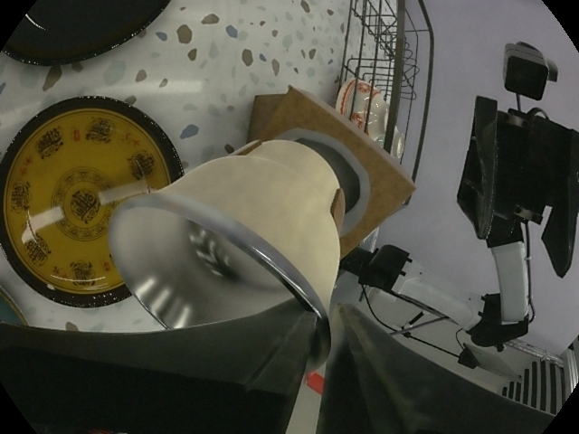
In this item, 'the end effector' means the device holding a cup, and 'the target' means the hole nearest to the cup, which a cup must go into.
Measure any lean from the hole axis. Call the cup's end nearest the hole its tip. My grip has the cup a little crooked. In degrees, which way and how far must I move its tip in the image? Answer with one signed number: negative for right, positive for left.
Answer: -4.6°
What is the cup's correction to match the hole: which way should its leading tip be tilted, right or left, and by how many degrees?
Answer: Right, 4.6 degrees
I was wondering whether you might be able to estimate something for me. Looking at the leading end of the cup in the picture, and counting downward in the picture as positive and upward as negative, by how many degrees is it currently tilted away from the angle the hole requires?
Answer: -6.1°
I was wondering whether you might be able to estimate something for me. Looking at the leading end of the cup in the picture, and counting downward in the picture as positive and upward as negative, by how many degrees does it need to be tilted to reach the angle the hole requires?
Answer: +6.1°
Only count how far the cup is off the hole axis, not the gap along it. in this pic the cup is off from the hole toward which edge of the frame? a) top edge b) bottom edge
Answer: a
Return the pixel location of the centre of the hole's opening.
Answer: [308, 188]
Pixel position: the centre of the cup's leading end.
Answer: [284, 195]
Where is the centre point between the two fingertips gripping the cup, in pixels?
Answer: [325, 292]
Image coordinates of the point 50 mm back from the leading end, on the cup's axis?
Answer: [244, 249]
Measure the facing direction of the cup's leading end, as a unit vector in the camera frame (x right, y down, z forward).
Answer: [0.29, -0.50, 0.82]
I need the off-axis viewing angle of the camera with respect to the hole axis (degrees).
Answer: 24.3°
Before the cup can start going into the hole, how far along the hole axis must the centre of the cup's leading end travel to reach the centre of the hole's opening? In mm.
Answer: 30.9 mm
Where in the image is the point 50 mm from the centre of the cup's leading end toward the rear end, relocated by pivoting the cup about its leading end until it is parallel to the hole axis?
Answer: [234, 236]
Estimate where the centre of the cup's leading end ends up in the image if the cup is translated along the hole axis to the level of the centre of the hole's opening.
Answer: [301, 181]
